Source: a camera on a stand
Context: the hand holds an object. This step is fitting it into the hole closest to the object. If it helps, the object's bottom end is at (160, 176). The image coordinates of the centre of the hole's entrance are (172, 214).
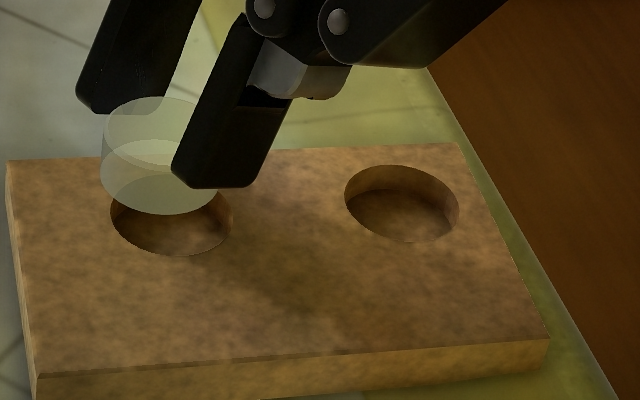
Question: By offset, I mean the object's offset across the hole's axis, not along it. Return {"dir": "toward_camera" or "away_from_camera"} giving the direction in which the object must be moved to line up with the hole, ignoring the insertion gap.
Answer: {"dir": "toward_camera"}

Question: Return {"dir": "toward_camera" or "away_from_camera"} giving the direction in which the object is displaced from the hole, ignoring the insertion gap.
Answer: {"dir": "away_from_camera"}

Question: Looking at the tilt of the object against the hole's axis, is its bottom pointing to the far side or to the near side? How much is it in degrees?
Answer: near side, 1°
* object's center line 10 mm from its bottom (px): (163, 140)
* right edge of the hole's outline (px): (233, 220)
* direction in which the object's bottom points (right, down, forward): [-0.15, 0.77, 0.62]
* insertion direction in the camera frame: [-0.15, 0.75, 0.64]
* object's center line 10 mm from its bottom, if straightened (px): (163, 141)
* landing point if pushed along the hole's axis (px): (157, 195)
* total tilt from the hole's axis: 1°
